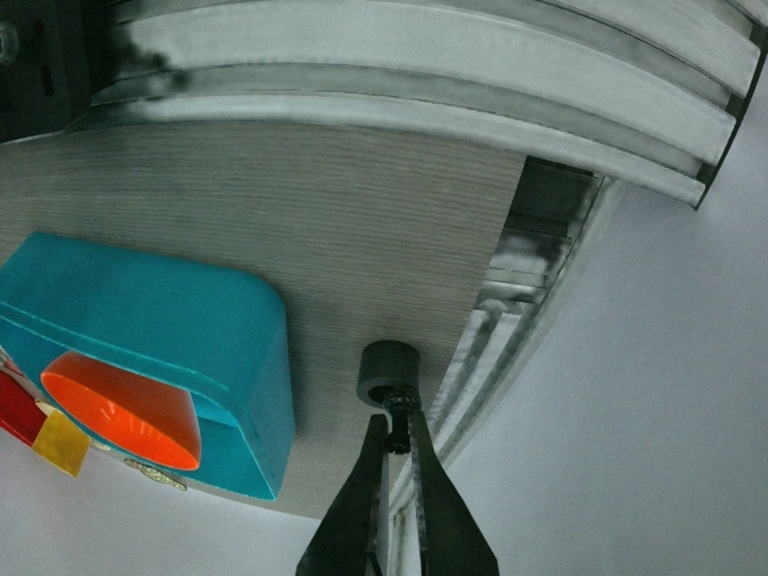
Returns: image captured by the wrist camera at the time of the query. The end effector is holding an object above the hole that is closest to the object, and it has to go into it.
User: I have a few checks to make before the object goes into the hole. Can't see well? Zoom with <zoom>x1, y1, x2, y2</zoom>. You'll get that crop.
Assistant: <zoom>340, 350, 480, 490</zoom>
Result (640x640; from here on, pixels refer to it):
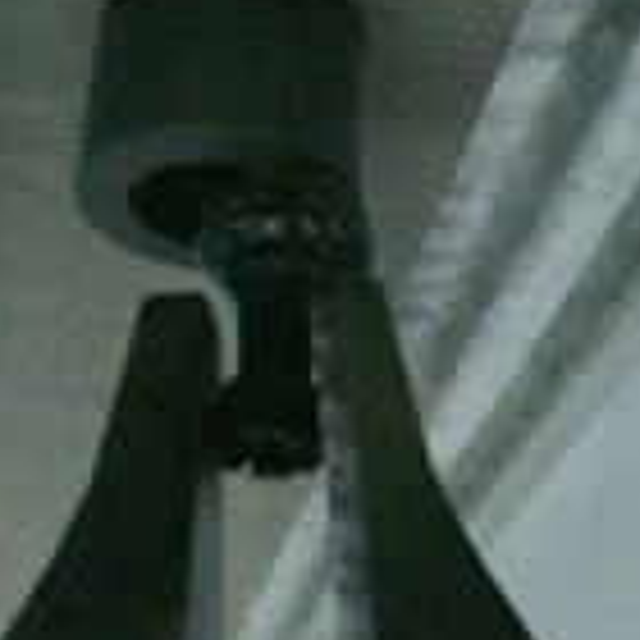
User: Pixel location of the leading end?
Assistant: [288, 220]
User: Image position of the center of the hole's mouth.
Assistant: [217, 207]
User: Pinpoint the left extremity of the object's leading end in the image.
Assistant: [203, 212]
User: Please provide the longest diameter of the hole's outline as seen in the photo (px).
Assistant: 181 px
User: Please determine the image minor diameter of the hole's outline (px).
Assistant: 87 px
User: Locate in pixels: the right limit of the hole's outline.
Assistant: [308, 214]
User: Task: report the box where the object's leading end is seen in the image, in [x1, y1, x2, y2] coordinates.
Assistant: [203, 170, 374, 267]
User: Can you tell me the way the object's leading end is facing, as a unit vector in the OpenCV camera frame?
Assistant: [0.11, -0.61, 0.79]
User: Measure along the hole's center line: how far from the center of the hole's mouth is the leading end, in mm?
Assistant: 4 mm
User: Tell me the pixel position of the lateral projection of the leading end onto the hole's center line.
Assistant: [214, 240]
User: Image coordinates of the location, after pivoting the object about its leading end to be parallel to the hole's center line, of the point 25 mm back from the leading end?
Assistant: [272, 447]
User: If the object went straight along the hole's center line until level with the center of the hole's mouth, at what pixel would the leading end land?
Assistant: [291, 187]
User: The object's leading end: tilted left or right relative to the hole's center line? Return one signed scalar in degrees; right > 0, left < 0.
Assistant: +1.1
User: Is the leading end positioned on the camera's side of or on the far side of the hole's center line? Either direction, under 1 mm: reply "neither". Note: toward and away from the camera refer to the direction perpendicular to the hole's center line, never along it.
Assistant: camera's side
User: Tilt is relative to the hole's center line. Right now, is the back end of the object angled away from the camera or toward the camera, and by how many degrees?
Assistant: Toward the camera, 6.0 degrees
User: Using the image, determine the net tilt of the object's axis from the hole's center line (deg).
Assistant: 6.1 deg
